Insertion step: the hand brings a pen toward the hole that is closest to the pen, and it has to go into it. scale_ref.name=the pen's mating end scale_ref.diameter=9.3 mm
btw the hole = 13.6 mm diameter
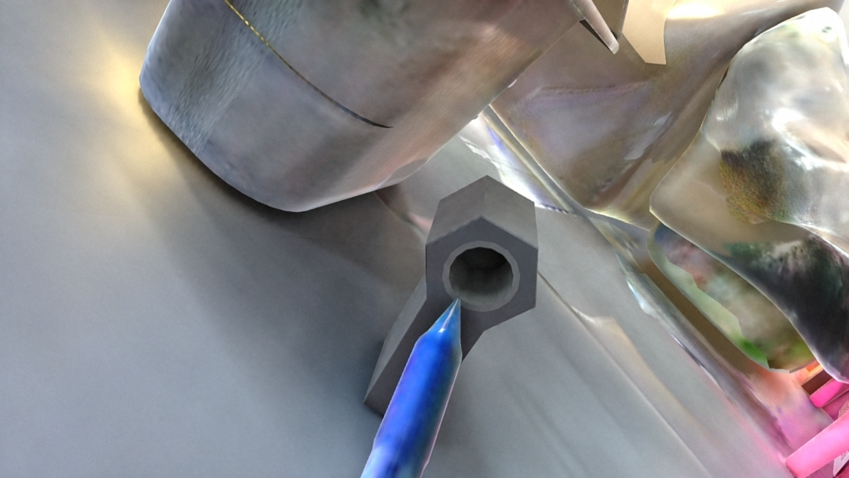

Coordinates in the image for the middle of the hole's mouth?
(480, 276)
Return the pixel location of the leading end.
(457, 300)
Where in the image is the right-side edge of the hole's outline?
(513, 281)
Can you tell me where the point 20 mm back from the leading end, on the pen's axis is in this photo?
(436, 358)
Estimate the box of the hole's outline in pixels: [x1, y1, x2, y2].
[448, 246, 513, 306]
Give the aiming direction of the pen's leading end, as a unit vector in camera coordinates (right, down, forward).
[0.24, -0.48, 0.84]
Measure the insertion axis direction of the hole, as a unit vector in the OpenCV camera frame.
[0.12, -0.36, 0.93]
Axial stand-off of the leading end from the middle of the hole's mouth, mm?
1 mm
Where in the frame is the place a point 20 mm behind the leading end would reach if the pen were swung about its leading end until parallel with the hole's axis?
(449, 346)
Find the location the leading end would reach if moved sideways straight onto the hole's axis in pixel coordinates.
(480, 279)
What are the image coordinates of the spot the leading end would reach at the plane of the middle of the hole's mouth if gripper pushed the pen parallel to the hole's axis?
(458, 297)
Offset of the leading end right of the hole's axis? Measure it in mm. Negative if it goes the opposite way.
-4
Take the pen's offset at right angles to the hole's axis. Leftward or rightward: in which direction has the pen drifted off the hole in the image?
Leftward
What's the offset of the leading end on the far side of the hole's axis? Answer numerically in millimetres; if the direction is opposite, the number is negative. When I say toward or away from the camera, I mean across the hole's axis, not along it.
+6
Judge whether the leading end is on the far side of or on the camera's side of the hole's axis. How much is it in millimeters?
6 mm to the far side
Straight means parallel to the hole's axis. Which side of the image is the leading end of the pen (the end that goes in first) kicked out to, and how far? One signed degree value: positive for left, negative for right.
-6°
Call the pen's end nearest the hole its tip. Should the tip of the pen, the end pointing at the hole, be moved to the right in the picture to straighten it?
No
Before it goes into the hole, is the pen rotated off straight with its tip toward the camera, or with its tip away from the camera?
It's rotated with its tip toward the camera.
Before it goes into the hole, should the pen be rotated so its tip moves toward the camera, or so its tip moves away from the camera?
It should be rotated so its tip moves away from the camera.
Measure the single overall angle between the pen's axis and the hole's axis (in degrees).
11
